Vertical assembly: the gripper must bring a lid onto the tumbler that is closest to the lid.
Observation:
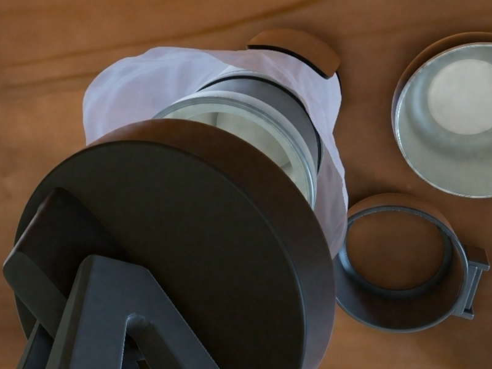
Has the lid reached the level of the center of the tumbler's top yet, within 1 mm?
no

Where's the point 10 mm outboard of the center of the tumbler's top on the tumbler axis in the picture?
x=207, y=203

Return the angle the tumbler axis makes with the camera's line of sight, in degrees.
27

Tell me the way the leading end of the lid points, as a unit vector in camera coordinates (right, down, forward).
[0.40, -0.16, 0.90]

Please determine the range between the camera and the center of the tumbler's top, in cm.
23.7 cm

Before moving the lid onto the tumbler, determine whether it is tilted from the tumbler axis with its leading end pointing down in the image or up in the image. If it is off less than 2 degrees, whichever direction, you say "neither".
down

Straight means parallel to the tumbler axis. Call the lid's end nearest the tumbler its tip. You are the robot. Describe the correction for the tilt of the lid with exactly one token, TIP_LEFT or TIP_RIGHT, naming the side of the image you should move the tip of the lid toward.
TIP_LEFT

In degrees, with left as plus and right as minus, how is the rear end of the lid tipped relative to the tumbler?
+8°

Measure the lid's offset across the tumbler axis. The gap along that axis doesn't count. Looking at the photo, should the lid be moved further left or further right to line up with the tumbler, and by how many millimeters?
Further left, 12.0 mm

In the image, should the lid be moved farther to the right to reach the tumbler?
No

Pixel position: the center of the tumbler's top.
x=215, y=192

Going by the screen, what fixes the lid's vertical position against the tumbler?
Bring it lower

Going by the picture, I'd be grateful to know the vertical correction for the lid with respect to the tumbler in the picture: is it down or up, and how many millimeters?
Down, 12.1 mm

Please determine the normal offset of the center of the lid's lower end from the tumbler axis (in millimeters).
17.0
